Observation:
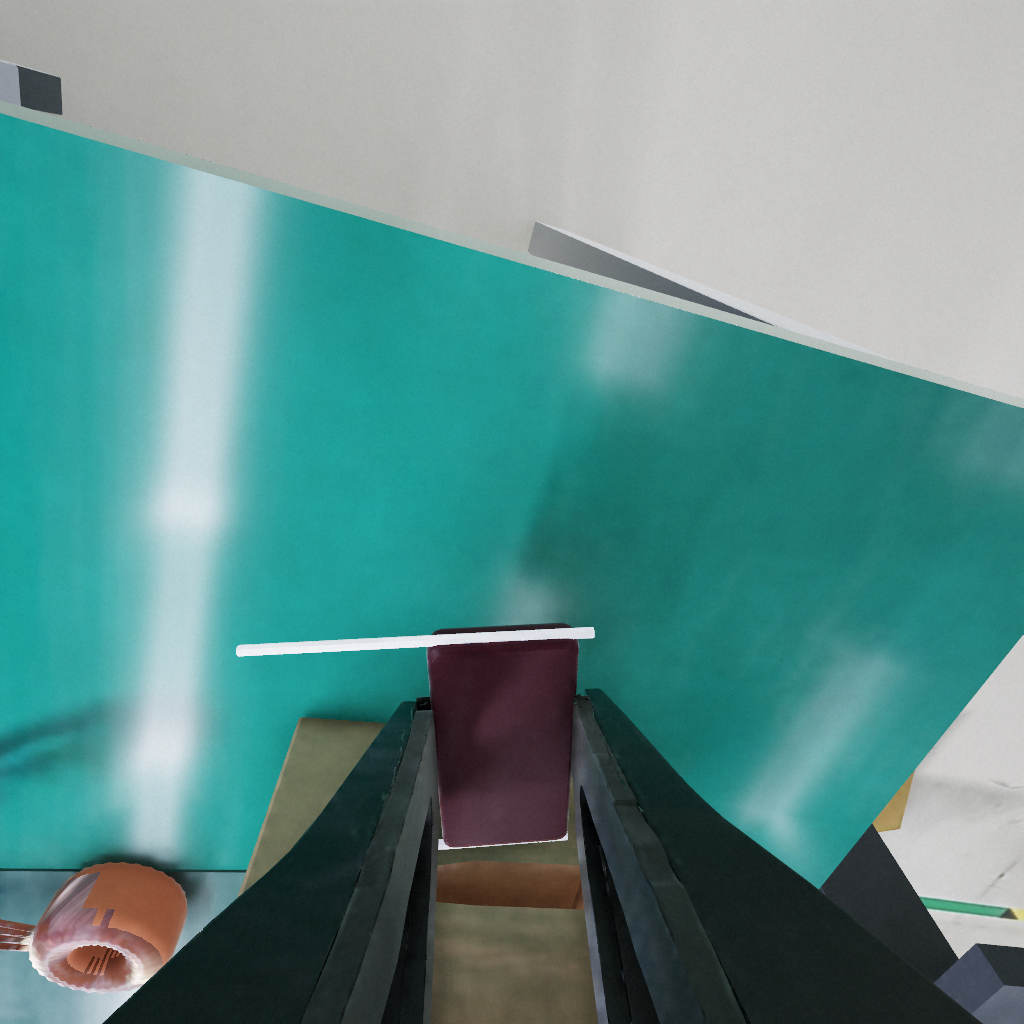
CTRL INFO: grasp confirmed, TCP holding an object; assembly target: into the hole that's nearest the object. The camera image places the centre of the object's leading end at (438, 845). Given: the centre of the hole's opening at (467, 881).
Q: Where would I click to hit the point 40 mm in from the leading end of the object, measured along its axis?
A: (422, 656)
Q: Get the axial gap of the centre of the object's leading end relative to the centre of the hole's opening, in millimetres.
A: 11.7 mm
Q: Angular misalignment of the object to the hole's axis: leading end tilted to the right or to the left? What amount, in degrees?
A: right, 9 deg
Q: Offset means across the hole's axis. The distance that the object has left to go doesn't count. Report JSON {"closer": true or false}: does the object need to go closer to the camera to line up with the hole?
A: {"closer": false}
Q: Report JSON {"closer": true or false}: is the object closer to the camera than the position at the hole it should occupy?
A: {"closer": true}
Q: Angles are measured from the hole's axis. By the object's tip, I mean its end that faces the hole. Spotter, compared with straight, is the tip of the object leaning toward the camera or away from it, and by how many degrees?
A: Toward the camera, 2°
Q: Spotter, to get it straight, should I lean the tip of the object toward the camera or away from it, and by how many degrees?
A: Away from the camera, 2°
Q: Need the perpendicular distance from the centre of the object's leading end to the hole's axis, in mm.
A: 6.4 mm
